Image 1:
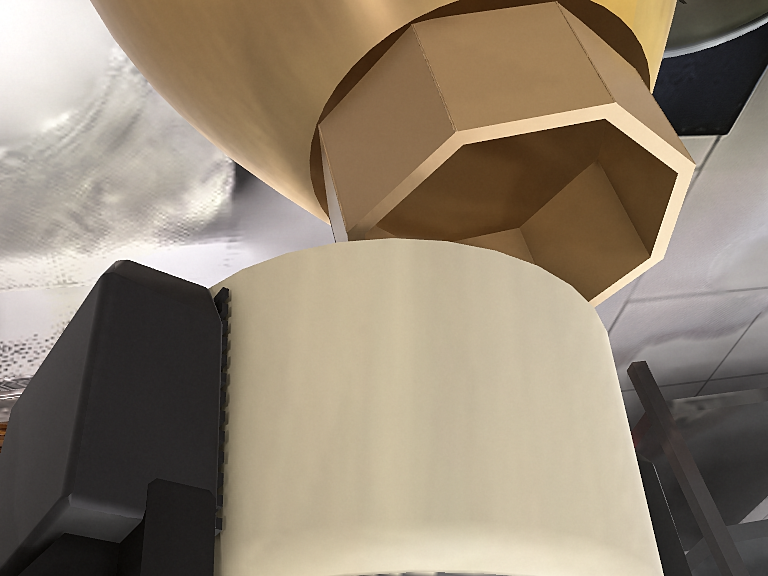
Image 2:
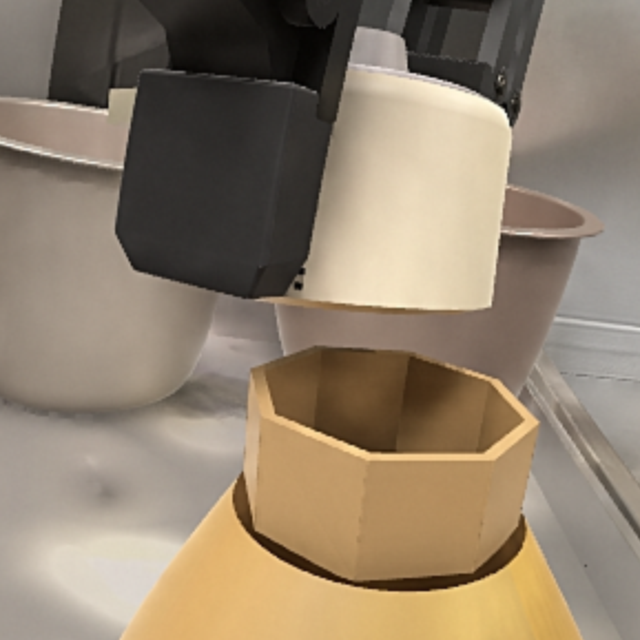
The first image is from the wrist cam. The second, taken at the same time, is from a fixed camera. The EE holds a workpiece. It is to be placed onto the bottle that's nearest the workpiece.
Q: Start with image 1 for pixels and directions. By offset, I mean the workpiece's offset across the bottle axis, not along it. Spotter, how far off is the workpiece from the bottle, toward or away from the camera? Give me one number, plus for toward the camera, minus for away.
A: -1.8 mm

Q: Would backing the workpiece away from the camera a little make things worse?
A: Yes

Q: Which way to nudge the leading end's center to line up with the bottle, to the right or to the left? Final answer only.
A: Right

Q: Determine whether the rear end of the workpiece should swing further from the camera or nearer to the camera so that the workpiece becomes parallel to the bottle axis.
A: Further

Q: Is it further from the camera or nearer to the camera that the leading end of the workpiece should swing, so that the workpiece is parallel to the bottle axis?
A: Nearer

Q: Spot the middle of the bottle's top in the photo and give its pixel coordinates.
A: (518, 247)

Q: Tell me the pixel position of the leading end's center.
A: (384, 371)

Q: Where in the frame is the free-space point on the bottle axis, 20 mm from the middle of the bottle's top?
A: (605, 453)

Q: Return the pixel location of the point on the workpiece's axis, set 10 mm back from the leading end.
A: (389, 481)

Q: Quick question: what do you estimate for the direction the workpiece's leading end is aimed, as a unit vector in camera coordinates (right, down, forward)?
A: [-0.04, -0.79, 0.62]

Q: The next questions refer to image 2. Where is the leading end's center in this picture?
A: (333, 297)

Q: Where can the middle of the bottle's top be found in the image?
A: (392, 396)

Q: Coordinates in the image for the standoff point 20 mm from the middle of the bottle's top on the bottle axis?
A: (422, 209)

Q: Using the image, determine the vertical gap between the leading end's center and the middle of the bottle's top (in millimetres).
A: 6.5 mm

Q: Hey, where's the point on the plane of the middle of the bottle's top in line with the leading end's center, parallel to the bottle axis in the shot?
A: (326, 349)

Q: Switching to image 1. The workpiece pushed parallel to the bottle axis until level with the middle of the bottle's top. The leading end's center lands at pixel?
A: (368, 311)
